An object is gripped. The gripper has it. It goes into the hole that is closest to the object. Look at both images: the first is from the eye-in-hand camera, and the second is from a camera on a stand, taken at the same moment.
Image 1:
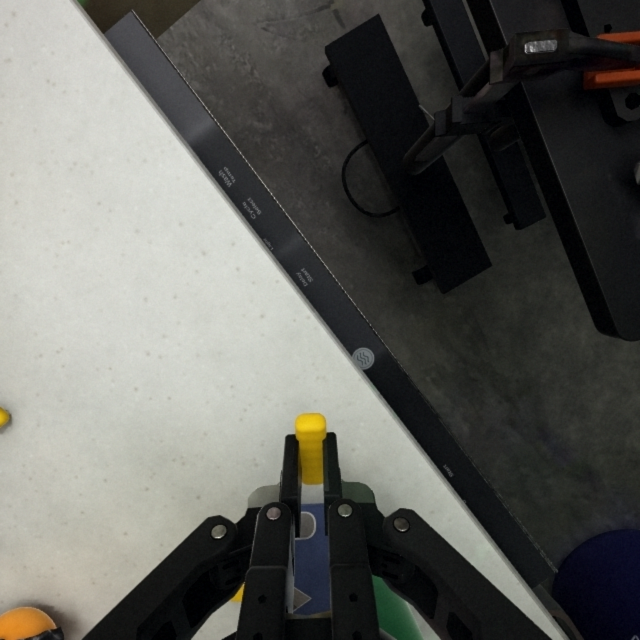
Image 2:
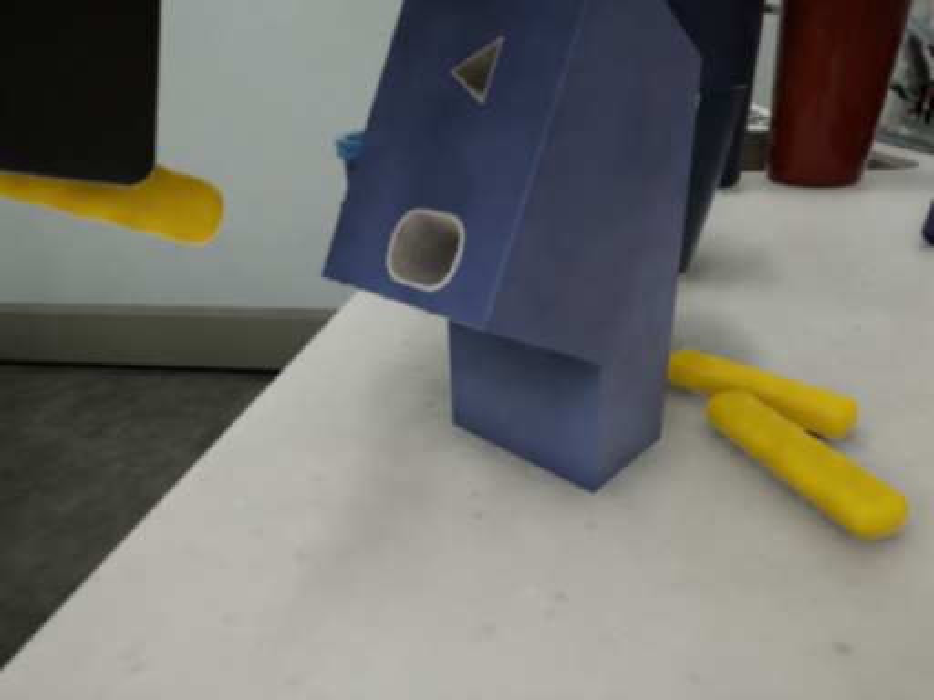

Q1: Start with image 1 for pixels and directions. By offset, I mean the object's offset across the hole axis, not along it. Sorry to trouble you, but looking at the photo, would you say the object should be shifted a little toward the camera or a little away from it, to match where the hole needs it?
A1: toward

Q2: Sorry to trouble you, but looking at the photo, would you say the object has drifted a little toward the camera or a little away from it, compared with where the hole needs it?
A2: away

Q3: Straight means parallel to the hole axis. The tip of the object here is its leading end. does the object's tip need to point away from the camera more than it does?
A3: yes

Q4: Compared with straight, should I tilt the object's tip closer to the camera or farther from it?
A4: Farther from the camera.

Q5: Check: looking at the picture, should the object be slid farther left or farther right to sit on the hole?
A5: Farther left

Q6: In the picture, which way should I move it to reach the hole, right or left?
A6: left

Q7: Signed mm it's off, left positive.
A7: -9.6 mm
